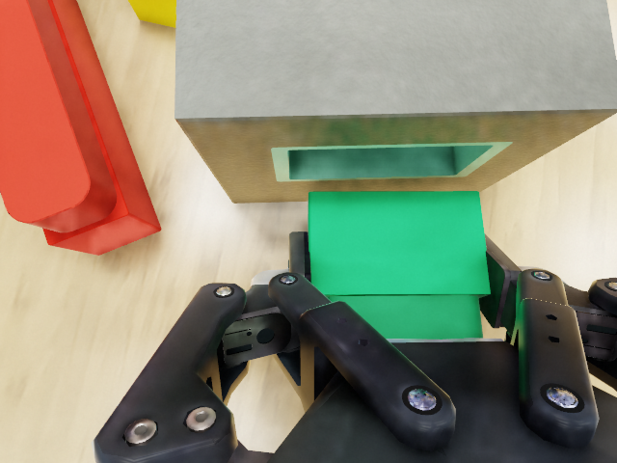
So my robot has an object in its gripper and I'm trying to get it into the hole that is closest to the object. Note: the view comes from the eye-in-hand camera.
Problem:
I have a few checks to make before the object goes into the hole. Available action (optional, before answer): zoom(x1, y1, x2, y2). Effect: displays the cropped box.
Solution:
zoom(220, 60, 590, 430)
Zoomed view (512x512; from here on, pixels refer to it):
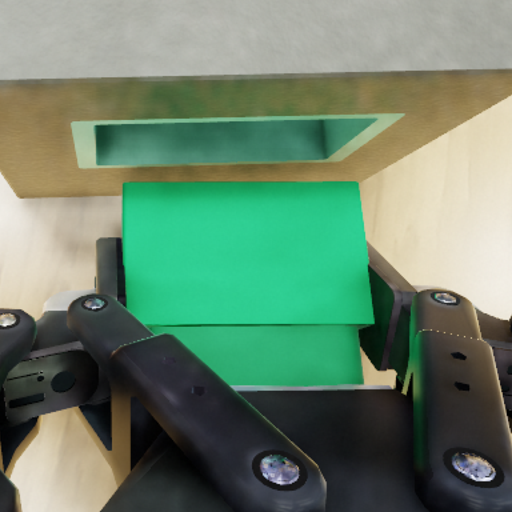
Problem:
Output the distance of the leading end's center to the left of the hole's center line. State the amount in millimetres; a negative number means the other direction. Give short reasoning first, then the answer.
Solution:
Leading end at [230, 201], hole at [223, 144]
Gap along the axis ≈ 9.1 mm
Pushed straight in, it lands at [228, 170]
Its miss has a component of 3.1 px right
Scale that way ≈ 3.74 px/mm
Offset = 3.1 / 3.74 = 0.8 mm
=> -0.8
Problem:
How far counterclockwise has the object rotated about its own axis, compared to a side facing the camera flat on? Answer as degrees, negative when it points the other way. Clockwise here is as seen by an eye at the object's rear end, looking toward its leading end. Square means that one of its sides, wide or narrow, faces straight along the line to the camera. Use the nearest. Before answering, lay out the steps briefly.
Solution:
Across its leading end, its midline runs from [121, 201] to [338, 200]
Square to the camera, that would run from [123, 208] to [344, 193]
So it's rolled about 12° clockwise
=> -12
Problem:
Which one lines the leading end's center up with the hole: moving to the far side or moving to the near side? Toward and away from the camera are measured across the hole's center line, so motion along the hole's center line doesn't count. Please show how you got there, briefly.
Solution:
Leading end at [230, 201], hole at [223, 144]
Gap along the axis ≈ 9.1 mm
Pushed straight in, it lands at [228, 170]
Its miss has a component of 26.8 px to the far side
Scale that way ≈ 1.03 px/mm
Offset = 26.8 / 1.03 = 26.0 mm
=> near side
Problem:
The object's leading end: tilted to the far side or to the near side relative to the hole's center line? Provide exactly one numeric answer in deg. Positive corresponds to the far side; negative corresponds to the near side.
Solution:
7
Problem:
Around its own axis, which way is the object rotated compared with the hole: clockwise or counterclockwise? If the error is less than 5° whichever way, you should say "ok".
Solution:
ok
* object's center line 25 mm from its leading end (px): [235, 285]
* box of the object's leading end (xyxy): [121, 181, 360, 218]
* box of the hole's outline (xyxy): [93, 117, 380, 165]
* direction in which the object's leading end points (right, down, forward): [-0.01, -0.96, 0.28]
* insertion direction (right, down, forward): [-0.03, -0.99, 0.16]
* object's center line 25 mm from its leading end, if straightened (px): [235, 287]
